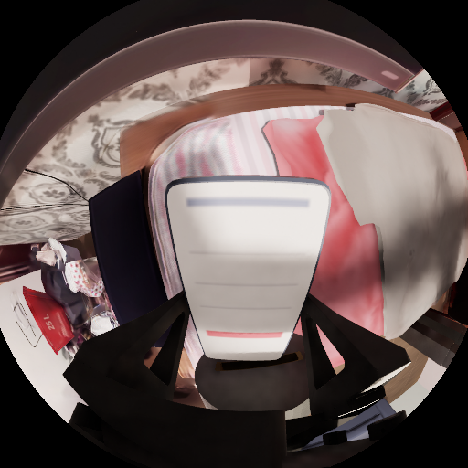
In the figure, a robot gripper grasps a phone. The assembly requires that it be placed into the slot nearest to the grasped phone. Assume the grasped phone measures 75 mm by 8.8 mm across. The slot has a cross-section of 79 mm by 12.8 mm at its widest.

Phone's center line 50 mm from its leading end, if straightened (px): (236, 316)
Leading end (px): (243, 357)

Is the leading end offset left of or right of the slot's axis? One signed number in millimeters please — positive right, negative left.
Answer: -15

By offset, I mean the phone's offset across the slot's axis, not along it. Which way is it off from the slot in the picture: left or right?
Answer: Left
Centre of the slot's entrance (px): (259, 363)

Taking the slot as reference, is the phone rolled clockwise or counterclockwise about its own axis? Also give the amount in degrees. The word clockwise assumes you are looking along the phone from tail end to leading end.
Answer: Clockwise, 4 deg
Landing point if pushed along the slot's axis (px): (244, 364)
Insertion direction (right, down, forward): [0.14, 0.99, 0.02]
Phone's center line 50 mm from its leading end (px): (244, 333)
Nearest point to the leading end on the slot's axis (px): (258, 356)

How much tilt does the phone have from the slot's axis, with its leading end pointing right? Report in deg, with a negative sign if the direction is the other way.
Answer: -6

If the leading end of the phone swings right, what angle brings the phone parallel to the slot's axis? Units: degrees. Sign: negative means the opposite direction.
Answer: +6
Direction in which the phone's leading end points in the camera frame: [0.02, 0.90, 0.44]
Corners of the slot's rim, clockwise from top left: (220, 362), (295, 352), (299, 359), (219, 370)

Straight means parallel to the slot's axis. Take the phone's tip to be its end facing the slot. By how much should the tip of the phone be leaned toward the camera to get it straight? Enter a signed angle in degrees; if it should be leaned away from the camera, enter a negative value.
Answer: 25°

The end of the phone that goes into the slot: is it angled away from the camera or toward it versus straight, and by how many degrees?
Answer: Away from the camera, 25°
